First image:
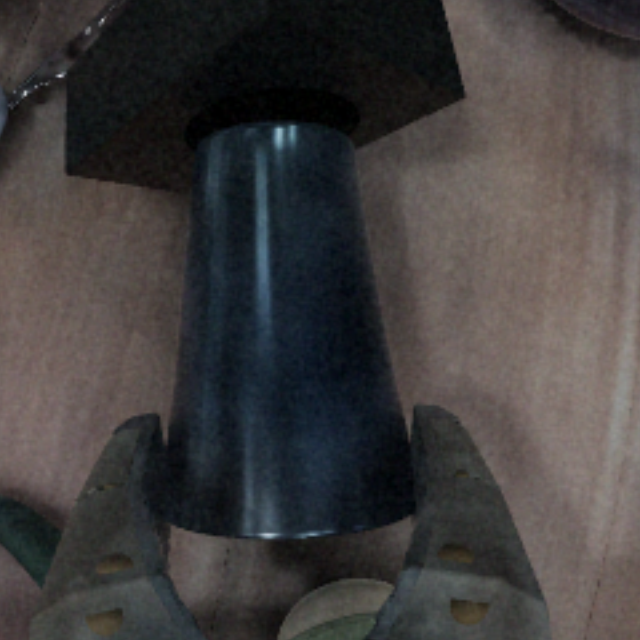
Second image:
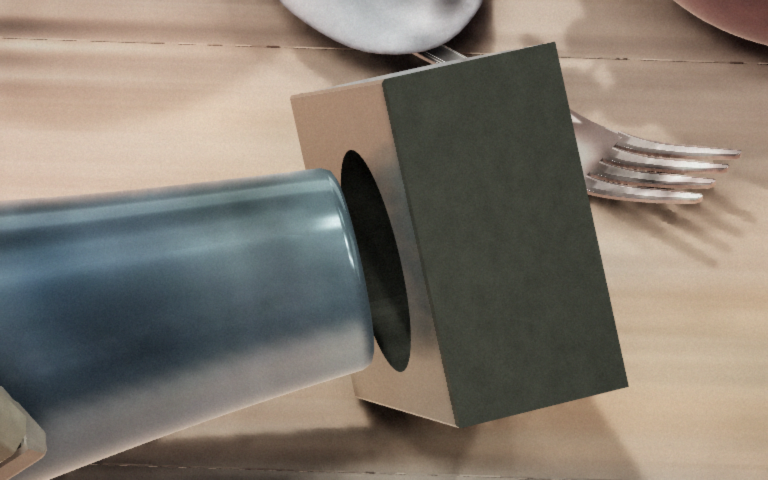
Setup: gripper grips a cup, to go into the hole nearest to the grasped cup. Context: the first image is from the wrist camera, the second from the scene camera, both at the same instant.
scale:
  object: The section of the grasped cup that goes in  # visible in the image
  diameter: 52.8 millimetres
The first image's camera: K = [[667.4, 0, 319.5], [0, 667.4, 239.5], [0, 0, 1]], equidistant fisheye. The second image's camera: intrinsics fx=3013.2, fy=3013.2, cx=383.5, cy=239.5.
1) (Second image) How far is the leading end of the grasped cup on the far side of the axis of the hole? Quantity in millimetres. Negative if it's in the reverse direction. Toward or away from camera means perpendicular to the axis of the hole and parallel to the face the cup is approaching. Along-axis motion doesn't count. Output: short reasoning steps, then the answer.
The second image: leading end at (353, 266), hole at (374, 261)
The first image: leading end at (274, 145), hole at (272, 130)
Let g be the gap along the axis, d the offset away from the second image's camera, and s the offset downward in the second image
s ≈ 0.1 mm
In the second image it looks 5.2 mm out along the axis: 0.98 g + 0.21 d = 5.2
In the first image it looks 0.1 mm across the axis (right is positive): -0.64 d + 0.77 s = 0.1
Solving: g = 5.3 mm, d = 0.0 mm
So: 0.0
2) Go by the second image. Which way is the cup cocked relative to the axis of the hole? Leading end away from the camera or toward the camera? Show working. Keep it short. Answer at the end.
Leading end at (353, 266)
50 mm back along its center line: (144, 311)
If it were straight, that would be at (146, 314)
The difference has a component of 3.3 px away from the camera
At about 0.58 px/mm, that's 3.3 / 0.58 = 5.7 mm
Its tail end leans asin(5.7 / 50) = 7° that way, so its leading end points toward the camera
So: toward
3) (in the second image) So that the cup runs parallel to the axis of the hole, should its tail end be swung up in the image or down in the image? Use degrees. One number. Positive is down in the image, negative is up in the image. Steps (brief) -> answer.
Leading end at (353, 266)
50 mm back along its center line: (144, 311)
If it were straight, that would be at (146, 314)
The difference has a component of 4.1 px up in the image
At about 4.32 px/mm, that's 4.1 / 4.32 = 0.9 mm
Its tail end leans asin(0.9 / 50) = 1° that way, so its leading end points down in the image
So: 1
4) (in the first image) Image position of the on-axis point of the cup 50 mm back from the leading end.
(279, 312)
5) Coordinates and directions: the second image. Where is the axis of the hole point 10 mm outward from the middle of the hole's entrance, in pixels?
(334, 270)
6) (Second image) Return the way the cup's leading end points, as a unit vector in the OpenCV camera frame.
[0.97, -0.21, 0.10]
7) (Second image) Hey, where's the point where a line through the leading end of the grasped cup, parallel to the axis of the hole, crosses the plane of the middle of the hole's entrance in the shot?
(375, 261)
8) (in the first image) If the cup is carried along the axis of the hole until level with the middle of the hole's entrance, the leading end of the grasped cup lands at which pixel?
(272, 129)
